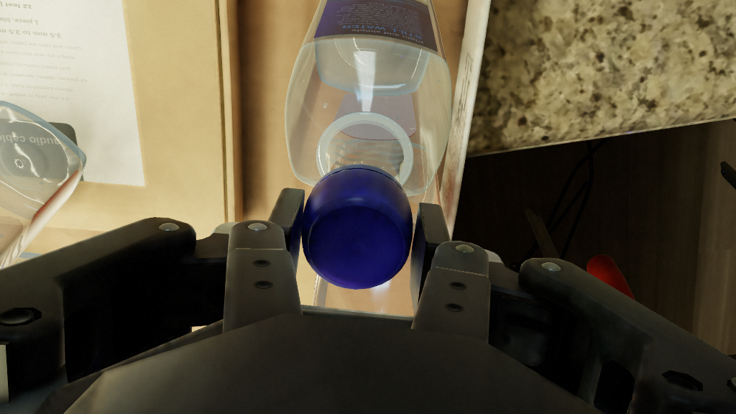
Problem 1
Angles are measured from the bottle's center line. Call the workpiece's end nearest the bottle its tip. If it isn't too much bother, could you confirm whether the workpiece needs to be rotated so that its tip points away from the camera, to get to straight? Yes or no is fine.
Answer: No
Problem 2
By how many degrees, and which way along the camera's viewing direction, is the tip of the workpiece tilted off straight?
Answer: 3° away from the camera
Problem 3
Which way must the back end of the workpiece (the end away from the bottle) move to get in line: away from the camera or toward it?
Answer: Away from the camera
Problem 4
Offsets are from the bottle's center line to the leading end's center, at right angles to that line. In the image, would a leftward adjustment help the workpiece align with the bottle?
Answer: No
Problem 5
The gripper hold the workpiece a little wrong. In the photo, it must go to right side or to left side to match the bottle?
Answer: Right side
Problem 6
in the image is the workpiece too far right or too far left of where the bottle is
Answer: too far left
